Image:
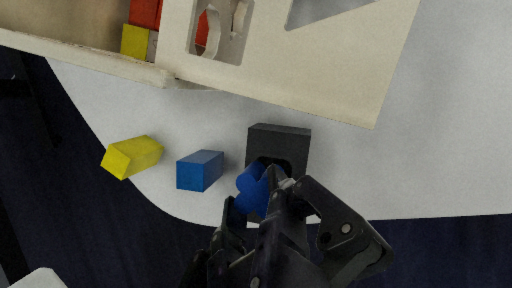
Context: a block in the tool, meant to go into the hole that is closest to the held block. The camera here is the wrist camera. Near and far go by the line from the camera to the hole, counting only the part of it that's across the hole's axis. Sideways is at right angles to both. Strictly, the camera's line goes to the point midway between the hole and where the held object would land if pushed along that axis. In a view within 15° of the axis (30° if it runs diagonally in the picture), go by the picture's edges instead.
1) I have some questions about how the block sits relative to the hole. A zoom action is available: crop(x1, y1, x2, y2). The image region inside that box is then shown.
crop(200, 100, 300, 200)
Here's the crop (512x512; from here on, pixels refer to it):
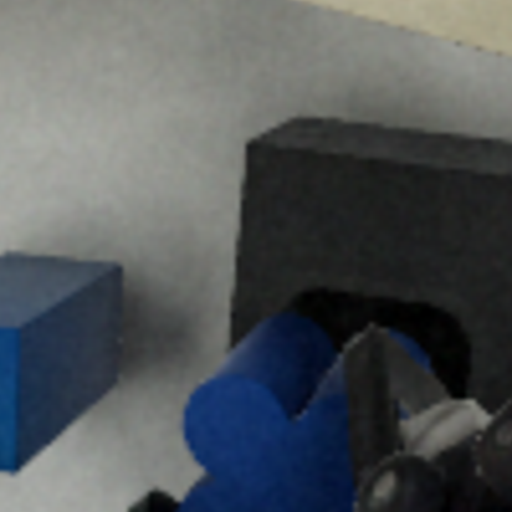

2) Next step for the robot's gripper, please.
Shift the block 3.7 mm right and 6.1 mm toward the camera. Then push it straight in.
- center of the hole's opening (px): (365, 391)
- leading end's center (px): (332, 412)
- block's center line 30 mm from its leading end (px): (297, 472)
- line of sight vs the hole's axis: 20°
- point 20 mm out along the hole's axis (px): (347, 428)
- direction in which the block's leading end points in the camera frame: [0.22, -0.18, 0.96]

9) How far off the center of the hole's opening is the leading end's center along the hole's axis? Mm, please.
Can't tell exactly from this far: about 0 to 20 mm. A closer look would help.
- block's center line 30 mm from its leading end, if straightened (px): (299, 473)
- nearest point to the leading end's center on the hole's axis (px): (363, 395)
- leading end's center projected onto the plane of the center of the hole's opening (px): (334, 409)
